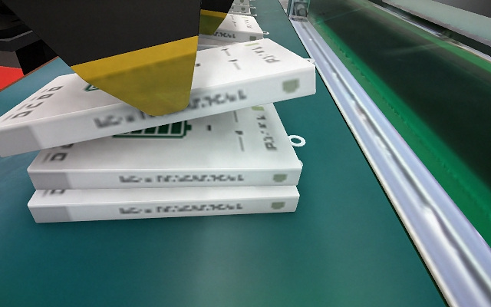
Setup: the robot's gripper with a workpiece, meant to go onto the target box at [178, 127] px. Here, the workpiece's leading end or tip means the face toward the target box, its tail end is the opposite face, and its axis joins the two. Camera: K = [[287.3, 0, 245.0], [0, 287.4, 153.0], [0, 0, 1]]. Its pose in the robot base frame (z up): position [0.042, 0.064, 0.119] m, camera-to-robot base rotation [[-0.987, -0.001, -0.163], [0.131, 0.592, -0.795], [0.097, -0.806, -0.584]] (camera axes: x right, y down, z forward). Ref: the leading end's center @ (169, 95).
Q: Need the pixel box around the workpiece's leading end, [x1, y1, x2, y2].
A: [0, 58, 316, 158]

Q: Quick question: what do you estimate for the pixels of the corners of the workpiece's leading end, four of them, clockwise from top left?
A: (0, 158), (67, 96), (269, 58), (316, 94)

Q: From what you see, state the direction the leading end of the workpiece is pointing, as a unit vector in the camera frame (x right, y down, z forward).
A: [0.14, 0.85, 0.51]

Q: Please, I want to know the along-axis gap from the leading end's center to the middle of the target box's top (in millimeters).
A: 23.2

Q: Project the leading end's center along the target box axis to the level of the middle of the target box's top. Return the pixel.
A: (172, 132)

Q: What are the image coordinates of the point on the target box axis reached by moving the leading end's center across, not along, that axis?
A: (177, 91)

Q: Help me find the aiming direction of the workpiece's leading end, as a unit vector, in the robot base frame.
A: [-0.22, 0.11, -0.97]

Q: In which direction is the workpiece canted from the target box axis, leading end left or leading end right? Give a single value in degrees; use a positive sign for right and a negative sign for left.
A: 12

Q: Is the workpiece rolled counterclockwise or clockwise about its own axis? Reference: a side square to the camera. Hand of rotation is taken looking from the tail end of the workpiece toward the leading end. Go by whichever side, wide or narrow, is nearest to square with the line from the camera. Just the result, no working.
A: Clockwise

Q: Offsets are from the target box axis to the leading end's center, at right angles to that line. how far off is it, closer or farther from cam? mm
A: closer, 5.5 mm

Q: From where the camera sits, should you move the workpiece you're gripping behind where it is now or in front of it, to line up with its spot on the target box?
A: Behind

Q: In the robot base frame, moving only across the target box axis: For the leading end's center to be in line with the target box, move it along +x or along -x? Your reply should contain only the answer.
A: -x

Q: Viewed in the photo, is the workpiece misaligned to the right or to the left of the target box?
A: Left

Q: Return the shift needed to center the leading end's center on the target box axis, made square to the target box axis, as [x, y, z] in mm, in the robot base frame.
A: [-3.5, -5.8, 0.0]

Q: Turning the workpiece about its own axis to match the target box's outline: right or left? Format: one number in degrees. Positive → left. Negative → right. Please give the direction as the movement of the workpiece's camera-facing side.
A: 4

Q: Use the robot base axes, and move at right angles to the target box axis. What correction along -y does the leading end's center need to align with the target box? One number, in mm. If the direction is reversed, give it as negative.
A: 5.8

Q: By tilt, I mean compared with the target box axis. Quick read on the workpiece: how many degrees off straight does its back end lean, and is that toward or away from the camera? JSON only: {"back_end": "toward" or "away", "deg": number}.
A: {"back_end": "away", "deg": 8}

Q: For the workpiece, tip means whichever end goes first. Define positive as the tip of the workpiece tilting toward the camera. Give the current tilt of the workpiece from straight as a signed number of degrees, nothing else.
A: 8
